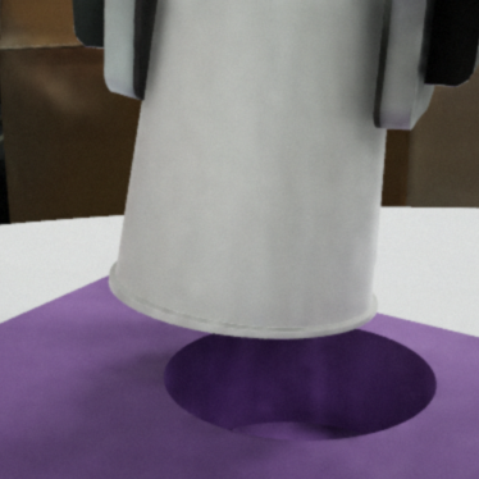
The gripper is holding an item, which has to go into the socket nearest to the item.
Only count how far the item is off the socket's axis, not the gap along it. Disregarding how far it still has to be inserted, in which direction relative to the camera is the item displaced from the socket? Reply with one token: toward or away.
toward

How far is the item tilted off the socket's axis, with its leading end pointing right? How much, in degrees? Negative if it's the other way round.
-5

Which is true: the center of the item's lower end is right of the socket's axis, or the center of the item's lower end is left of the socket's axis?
Left

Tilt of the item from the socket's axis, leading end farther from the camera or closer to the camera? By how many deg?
4° closer
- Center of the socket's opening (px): [298, 374]
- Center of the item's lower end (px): [241, 296]
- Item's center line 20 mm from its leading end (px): [254, 182]
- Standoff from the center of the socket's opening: 15 mm
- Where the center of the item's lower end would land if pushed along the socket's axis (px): [240, 377]
